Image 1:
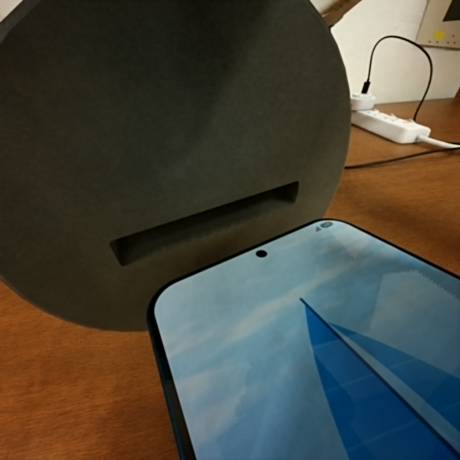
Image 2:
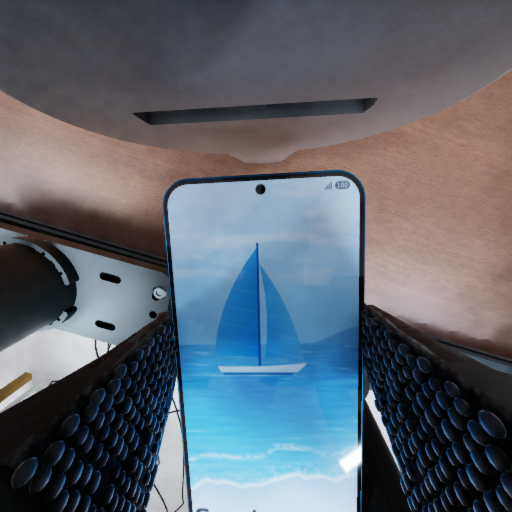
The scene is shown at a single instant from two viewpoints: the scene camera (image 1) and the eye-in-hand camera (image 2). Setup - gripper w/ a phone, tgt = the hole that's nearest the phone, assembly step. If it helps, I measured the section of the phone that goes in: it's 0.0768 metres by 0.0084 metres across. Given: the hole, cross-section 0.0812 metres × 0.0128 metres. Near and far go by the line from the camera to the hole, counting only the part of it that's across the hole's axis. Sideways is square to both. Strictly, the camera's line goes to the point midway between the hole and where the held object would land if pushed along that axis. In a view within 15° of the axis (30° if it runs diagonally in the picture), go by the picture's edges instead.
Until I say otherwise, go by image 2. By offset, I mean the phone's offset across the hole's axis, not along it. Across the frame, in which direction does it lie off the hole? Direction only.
right
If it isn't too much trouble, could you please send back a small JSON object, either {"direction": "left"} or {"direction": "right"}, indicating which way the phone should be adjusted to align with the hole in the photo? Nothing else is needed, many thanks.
{"direction": "left"}
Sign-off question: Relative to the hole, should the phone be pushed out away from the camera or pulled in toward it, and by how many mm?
In toward the camera, 2.5 mm
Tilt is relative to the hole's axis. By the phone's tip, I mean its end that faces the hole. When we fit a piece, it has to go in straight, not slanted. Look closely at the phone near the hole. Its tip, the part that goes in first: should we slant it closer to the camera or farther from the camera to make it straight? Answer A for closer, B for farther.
A
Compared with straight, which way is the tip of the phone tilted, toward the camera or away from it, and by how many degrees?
Away from the camera, 7°
